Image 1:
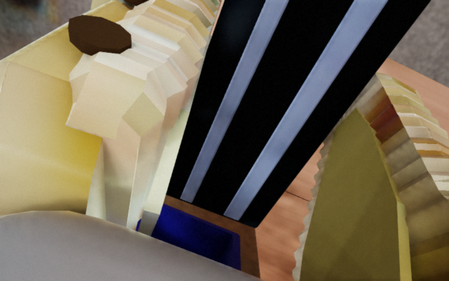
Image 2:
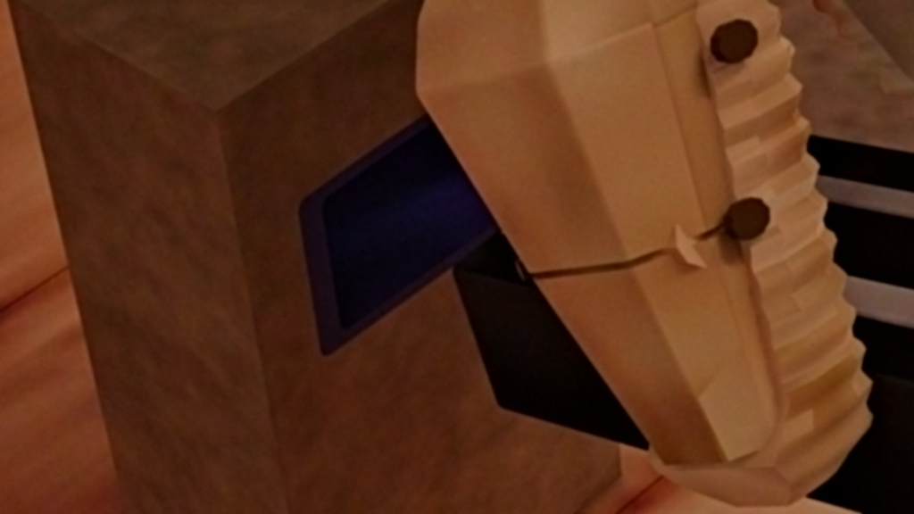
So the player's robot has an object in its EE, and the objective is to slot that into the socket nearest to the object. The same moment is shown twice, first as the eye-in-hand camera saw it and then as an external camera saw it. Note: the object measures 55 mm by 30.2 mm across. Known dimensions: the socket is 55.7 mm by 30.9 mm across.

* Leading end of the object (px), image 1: (212, 191)
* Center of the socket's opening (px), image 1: (190, 234)
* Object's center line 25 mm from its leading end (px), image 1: (229, 159)
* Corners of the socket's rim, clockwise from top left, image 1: (154, 202), (232, 234), (232, 271), (138, 234)
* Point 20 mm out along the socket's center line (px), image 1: (203, 208)
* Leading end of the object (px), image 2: (577, 255)
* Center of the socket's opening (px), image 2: (442, 189)
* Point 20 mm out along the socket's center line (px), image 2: (522, 233)
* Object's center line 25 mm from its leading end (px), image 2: (682, 279)
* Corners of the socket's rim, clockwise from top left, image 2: (320, 199), (542, 48), (554, 181), (341, 333)
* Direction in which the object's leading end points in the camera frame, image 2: [-0.67, -0.16, 0.72]
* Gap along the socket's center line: 33.4 mm
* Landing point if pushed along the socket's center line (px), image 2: (442, 181)
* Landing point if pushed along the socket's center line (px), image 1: (189, 236)
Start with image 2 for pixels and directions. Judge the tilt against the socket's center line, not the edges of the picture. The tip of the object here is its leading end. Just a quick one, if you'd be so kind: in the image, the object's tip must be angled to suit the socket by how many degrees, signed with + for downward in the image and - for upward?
-11°
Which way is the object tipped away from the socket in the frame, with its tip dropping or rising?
dropping
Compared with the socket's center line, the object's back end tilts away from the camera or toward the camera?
Toward
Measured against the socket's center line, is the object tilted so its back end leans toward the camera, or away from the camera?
Toward
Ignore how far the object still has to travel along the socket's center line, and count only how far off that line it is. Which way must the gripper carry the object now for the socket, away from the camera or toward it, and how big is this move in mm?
Away from the camera, 1.4 mm.
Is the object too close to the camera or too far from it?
Too close
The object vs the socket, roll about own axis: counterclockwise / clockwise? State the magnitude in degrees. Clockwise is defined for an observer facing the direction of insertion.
1° counterclockwise
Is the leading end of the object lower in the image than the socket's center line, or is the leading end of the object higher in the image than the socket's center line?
Higher
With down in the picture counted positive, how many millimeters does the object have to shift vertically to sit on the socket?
1.4 mm
